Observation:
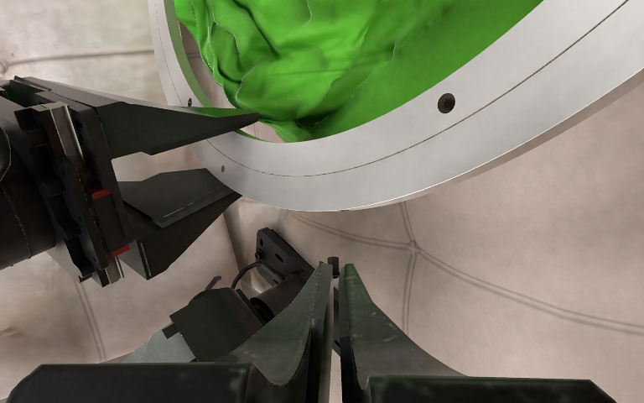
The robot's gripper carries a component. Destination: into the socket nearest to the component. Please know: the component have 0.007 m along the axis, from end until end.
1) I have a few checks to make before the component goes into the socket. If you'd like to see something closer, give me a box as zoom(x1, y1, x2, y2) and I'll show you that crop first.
zoom(280, 200, 380, 300)
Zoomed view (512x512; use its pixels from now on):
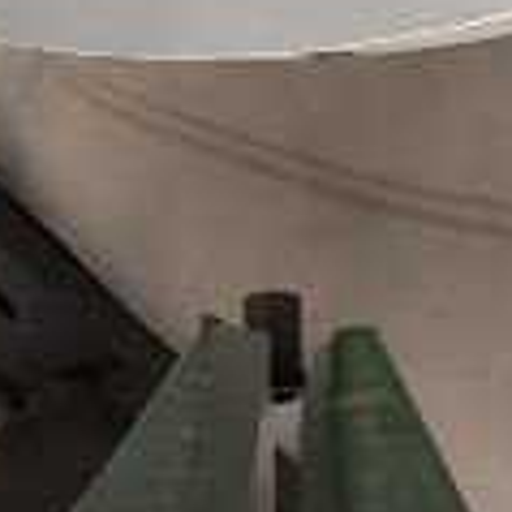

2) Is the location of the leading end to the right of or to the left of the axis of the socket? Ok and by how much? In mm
left, 4.9 mm

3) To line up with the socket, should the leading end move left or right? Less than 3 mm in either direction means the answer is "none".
right

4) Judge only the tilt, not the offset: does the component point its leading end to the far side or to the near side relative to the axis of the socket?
far side

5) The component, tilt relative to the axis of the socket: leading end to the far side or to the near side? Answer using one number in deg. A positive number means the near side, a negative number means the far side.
-23
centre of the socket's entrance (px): [329, 54]
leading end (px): [271, 300]
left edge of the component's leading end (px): [242, 302]
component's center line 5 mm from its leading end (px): [274, 368]
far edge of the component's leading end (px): [272, 310]
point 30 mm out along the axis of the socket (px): [348, 476]
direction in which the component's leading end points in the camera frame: [-0.03, -0.89, 0.46]
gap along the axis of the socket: 17.4 mm
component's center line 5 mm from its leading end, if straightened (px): [274, 371]
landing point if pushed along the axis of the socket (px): [261, 56]
